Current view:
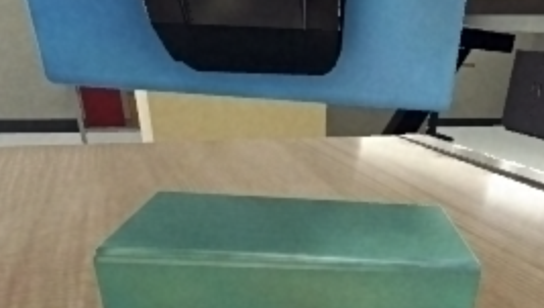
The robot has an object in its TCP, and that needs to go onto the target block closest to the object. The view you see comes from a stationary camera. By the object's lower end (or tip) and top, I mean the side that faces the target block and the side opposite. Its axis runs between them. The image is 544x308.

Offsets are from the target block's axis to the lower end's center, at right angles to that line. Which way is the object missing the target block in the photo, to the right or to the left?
It's missing it to the left.
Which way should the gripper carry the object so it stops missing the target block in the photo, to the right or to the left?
It should carry it to the right.
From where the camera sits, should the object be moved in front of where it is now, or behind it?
in front
